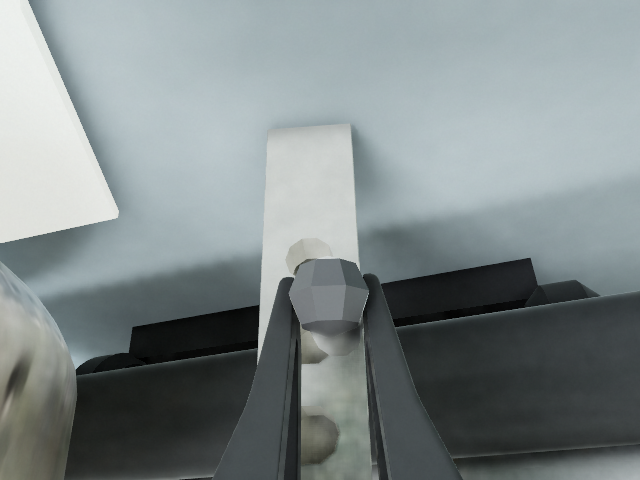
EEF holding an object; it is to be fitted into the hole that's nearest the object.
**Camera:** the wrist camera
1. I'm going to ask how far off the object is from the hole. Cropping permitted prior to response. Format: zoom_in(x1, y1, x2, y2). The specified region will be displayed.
zoom_in(240, 200, 440, 400)
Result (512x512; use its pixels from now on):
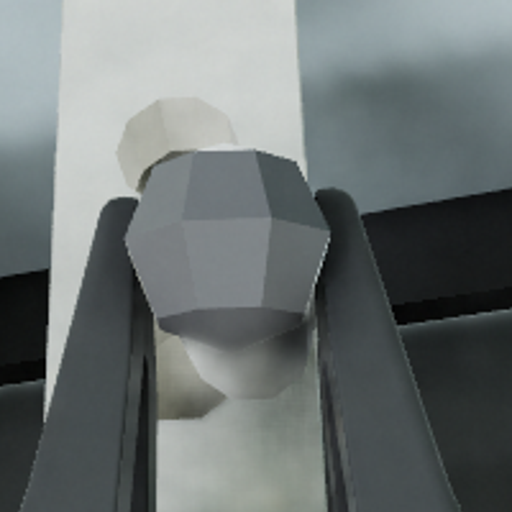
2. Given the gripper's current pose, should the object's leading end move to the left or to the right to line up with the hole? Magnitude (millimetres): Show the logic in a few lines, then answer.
Leading end at [250, 338], hole at [179, 355]
Gap along the axis ≈ 5.9 mm
Pushed straight in, it lands at [253, 353]
Its miss has a component of 72.4 px to the right
Scale that way ≈ 7.61 px/mm
Offset = 72.4 / 7.61 = 9.5 mm
Final answer: left, 9.5 mm
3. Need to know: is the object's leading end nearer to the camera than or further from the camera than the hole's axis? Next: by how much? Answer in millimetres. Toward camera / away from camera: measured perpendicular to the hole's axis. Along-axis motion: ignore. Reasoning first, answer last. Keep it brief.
Leading end at [250, 338], hole at [179, 355]
Gap along the axis ≈ 5.9 mm
Pushed straight in, it lands at [253, 353]
Its miss has a component of 17.1 px nearer to the camera
Scale that way ≈ 7.34 px/mm
Offset = 17.1 / 7.34 = 2.3 mm
Final answer: nearer, 2.3 mm
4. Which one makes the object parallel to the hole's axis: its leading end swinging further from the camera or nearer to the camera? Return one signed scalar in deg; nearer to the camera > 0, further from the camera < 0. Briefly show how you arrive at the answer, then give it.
If it were straight, the object would be seen about 19° from end-on
It's seen about 10° from end-on
Its rear end leans 19 - 10 = 9° nearer to the camera, so its leading end points further from the camera
Final answer: 9
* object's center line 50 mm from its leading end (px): [230, 242]
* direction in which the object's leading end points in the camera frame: [0.07, 0.35, 0.94]
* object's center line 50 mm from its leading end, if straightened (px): [220, 166]
